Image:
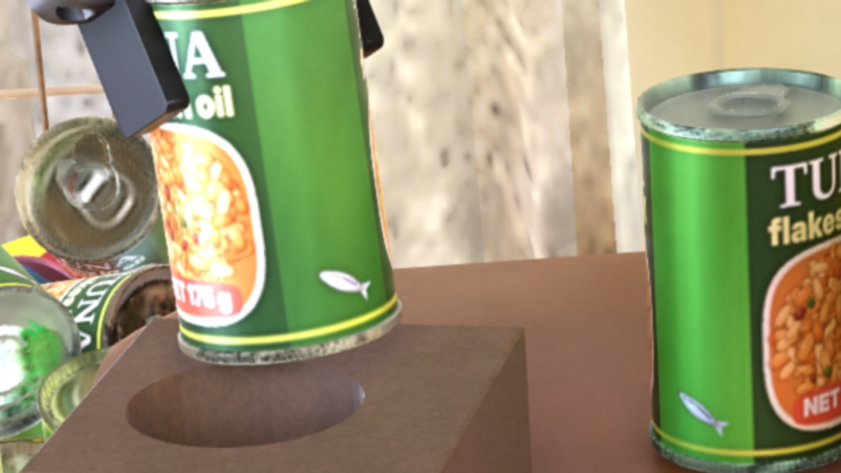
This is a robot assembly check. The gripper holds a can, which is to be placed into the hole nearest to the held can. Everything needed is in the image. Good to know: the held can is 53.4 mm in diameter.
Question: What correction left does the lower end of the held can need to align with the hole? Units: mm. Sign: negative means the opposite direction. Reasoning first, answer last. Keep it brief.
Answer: Bottom at [291, 330], hole at [244, 402]
Gap along the axis ≈ 4.0 mm
Pushed straight in, it lands at [292, 346]
Its miss has a component of 52.4 px right
Scale that way ≈ 4.3 px/mm
Offset = 52.4 / 4.3 = 12.2 mm
Final answer: +12.2

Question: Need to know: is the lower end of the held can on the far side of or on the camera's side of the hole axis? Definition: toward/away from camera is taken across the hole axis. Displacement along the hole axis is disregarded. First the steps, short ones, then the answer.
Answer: Bottom at [291, 330], hole at [244, 402]
Gap along the axis ≈ 4.0 mm
Pushed straight in, it lands at [292, 346]
Its miss has a component of 52.2 px away from the camera
Scale that way ≈ 1.5 px/mm
Offset = 52.2 / 1.5 = 34.8 mm
Final answer: Far side

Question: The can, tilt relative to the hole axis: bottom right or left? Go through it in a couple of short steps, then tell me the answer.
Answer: Bottom at [291, 330]
50 mm back along its center line: [260, 125]
If it were straight, that would be at [275, 128]
The difference has a component of 14.5 px left
At about 4.31 px/mm, that's 14.5 / 4.31 = 3.4 mm
Its top leans asin(3.4 / 50) = 4° that way, so its bottom points right
Final answer: Right

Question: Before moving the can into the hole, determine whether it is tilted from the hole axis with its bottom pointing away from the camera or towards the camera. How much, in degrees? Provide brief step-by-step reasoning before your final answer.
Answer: Bottom at [291, 330]
50 mm back along its center line: [260, 125]
If it were straight, that would be at [275, 128]
The difference has a component of 4.6 px away from the camera
At about 1.22 px/mm, that's 4.6 / 1.22 = 3.8 mm
Its top leans asin(3.8 / 50) = 4° that way, so its bottom points towards the camera
Final answer: 4° towards

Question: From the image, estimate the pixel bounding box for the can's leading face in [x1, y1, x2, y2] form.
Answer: [179, 297, 402, 365]

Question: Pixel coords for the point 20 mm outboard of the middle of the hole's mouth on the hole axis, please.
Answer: [237, 320]

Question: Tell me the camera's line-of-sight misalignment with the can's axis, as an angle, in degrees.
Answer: 75

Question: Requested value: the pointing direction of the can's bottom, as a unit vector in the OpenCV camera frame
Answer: [0.13, 0.95, 0.28]

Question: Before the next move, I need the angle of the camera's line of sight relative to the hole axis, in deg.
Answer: 69
